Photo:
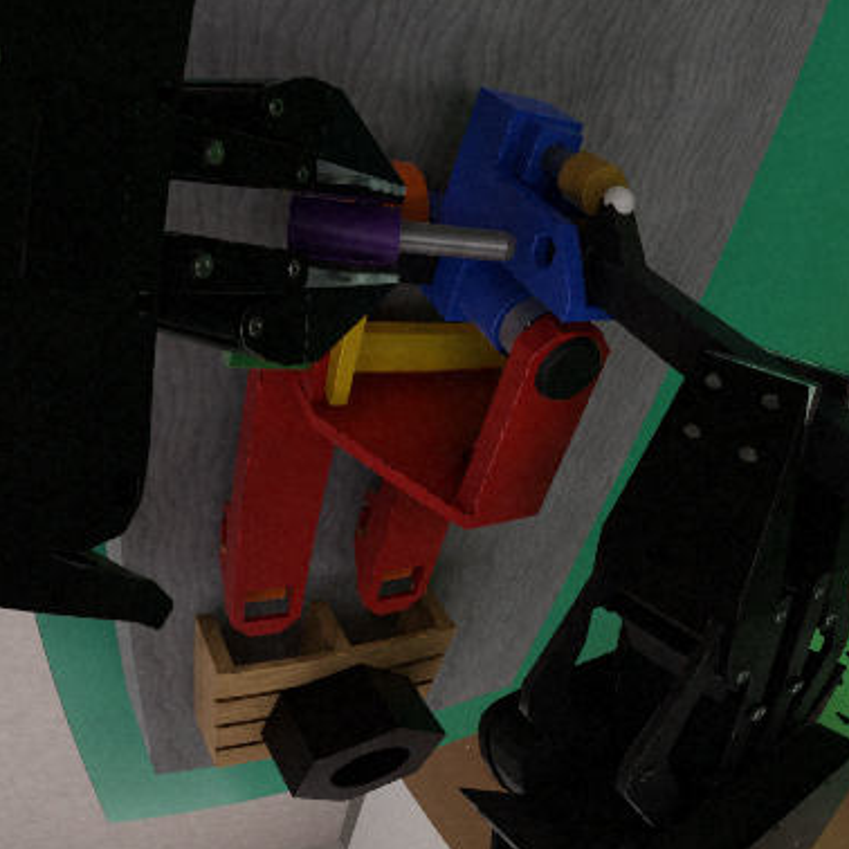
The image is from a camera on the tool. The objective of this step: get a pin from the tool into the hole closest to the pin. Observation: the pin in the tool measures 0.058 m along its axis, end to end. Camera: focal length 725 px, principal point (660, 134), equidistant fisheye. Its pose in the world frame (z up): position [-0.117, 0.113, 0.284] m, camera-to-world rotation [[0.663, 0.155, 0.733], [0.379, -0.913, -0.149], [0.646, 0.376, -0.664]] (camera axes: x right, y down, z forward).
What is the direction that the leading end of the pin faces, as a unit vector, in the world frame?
[0.92, 0.17, 0.37]
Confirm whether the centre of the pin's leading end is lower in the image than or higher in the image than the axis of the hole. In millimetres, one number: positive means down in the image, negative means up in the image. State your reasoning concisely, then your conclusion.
Leading end at (512, 247), hole at (543, 250)
Gap along the axis ≈ 4.5 mm
Pushed straight in, it lands at (526, 248)
Its miss has a component of 1.3 px up in the image
Scale that way ≈ 3.8 px/mm
Offset = 1.3 / 3.8 = 0.3 mm
=> -0.3
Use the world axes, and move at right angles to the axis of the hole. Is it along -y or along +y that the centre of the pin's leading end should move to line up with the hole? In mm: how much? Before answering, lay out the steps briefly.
Move down in the image ≈ 0.3 mm, along [-0.01, -0.90, 0.44]
Move farther from the camera ≈ -7.3 mm, along [0.02, -0.44, -0.90]
y: 0.3 × -0.9 + -7.3 × -0.44 = 2.9 mm
=> 2.9 mm +y
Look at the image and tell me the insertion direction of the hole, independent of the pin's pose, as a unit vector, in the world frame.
[1.00, 0.00, 0.03]
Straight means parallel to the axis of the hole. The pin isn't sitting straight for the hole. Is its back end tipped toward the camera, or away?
Away
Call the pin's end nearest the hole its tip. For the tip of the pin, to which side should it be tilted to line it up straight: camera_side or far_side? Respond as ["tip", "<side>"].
["tip", "far_side"]
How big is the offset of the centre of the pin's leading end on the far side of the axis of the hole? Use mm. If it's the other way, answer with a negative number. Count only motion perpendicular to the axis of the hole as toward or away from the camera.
+7.3
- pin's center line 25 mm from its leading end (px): (418, 238)
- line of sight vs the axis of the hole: 52°
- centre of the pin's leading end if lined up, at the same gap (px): (529, 249)
